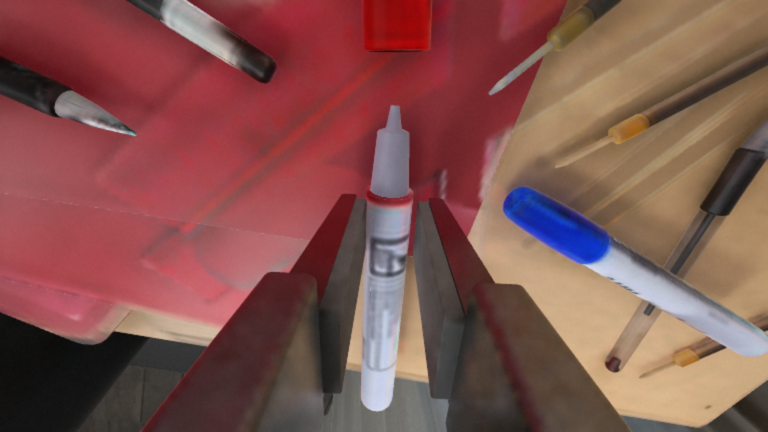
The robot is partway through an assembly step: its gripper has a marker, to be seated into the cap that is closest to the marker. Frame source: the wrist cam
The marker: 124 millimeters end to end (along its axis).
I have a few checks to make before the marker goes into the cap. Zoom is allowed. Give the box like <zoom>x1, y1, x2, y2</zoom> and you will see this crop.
<zoom>310, 30, 510, 230</zoom>
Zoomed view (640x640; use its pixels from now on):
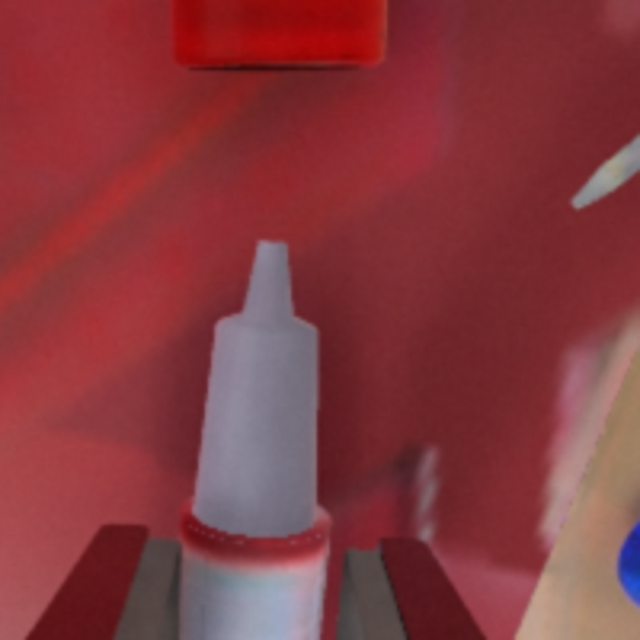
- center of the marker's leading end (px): (272, 242)
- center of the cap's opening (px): (277, 67)
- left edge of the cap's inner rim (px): (187, 68)
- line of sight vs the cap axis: 88°
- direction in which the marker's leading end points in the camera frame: [0.06, -0.90, -0.43]
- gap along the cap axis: 12.8 mm
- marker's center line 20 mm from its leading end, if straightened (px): (270, 468)
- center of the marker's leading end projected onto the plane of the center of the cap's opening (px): (274, 68)
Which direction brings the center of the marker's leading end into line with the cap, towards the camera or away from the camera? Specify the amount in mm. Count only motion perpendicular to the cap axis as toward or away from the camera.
Unclear from this view: probably between 20.0 mm towards and 10.0 mm away. I'd look again from closer, or from another side.
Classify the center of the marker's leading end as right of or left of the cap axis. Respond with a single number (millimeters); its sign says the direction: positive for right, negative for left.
-0.2
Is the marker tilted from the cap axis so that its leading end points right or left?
right
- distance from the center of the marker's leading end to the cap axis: 1.9 mm
